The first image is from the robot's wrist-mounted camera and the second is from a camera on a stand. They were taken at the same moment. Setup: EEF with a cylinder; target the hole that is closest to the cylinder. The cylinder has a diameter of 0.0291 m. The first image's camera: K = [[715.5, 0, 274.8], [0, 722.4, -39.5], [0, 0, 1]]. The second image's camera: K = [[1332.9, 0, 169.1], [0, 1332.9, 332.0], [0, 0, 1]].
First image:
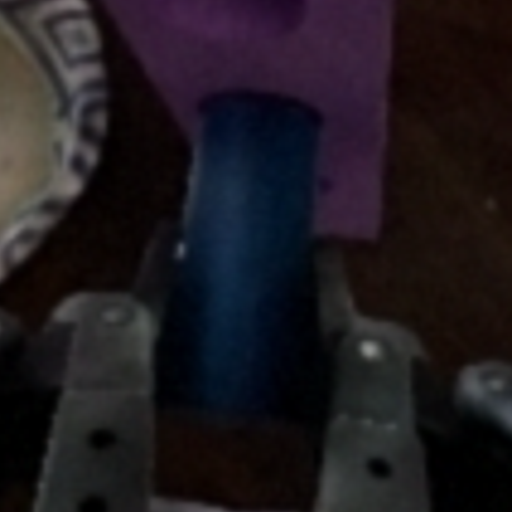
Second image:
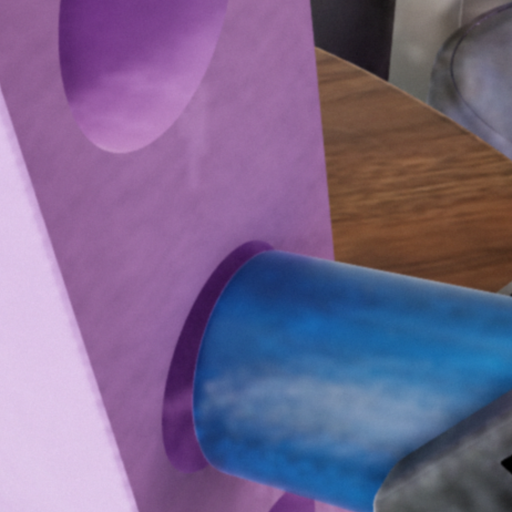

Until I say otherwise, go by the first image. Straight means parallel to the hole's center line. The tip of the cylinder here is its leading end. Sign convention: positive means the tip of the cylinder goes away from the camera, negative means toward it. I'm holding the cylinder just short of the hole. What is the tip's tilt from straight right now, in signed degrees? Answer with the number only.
7
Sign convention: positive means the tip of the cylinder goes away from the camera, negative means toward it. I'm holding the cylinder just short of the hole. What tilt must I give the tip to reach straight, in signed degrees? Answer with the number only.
-7
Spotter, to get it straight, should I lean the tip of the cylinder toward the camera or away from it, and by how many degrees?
Toward the camera, 7°
